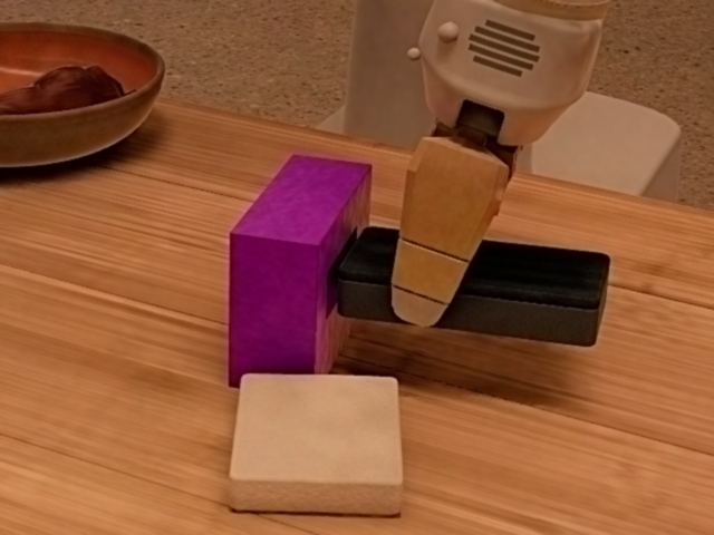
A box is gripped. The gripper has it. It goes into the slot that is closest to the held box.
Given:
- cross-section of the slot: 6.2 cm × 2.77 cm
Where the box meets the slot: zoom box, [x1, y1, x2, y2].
[250, 0, 680, 430]
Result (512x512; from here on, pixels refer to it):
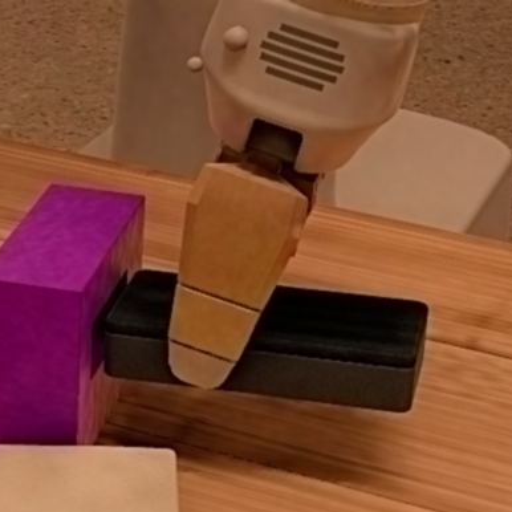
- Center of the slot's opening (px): (109, 323)
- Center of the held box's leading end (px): (118, 320)
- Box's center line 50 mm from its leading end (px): (232, 334)
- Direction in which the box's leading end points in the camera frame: [-0.97, -0.12, 0.20]
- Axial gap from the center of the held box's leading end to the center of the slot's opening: 4.6 mm
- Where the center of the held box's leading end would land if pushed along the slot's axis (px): (108, 319)

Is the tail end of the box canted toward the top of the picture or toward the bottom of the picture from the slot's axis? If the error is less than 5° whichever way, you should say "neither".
neither

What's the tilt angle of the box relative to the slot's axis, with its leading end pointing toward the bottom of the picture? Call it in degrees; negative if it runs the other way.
1.1

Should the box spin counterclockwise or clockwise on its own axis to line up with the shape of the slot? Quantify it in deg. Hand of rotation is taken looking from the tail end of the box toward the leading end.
Counterclockwise, 1.1°

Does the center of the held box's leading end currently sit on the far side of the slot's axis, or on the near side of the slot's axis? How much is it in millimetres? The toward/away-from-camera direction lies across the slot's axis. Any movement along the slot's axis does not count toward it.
Hard to tell from this view: probably between 13.0 mm to the near side and 1.0 mm to the near side. A closer look or another angle would help.

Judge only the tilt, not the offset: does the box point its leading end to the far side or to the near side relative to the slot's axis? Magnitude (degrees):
Near side, 0.1°
